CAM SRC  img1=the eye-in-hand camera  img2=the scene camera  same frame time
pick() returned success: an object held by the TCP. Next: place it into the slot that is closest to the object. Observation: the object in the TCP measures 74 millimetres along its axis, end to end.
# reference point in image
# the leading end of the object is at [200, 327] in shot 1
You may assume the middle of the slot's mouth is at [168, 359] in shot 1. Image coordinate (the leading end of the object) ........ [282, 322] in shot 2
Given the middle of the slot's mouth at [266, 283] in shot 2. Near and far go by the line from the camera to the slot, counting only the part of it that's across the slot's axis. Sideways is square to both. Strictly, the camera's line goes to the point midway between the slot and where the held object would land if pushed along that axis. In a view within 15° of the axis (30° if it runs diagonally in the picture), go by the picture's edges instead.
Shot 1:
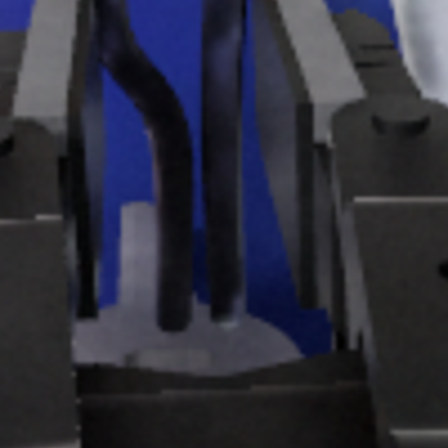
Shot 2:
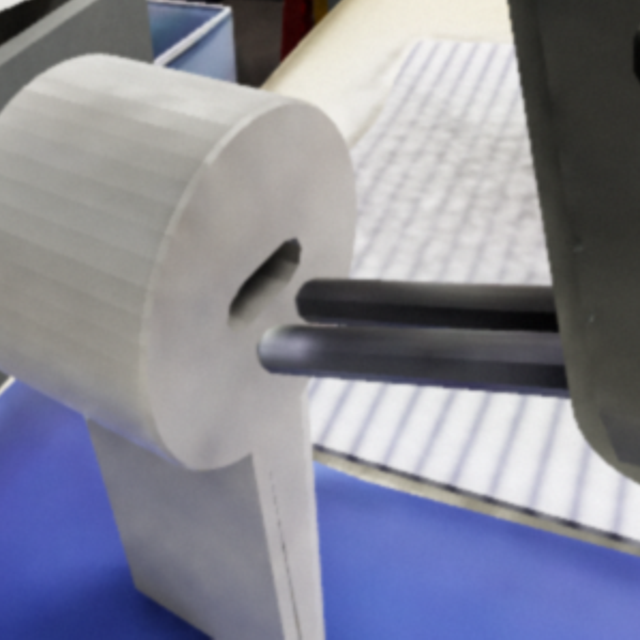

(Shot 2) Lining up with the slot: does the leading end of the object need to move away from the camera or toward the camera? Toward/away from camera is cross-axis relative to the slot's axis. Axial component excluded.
away
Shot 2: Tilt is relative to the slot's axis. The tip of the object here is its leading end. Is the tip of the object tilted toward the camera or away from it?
away
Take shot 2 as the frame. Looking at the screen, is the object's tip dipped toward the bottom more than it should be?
Yes
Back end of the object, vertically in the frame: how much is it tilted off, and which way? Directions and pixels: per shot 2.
14°, up
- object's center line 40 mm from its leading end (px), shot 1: [201, 78]
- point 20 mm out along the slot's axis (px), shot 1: [168, 218]
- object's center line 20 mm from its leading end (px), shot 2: [481, 336]
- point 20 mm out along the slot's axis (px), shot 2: [458, 354]
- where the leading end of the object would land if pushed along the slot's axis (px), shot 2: [241, 306]
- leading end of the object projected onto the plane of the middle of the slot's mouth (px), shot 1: [200, 359]
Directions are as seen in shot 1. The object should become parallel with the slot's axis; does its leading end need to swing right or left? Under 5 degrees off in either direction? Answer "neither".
neither
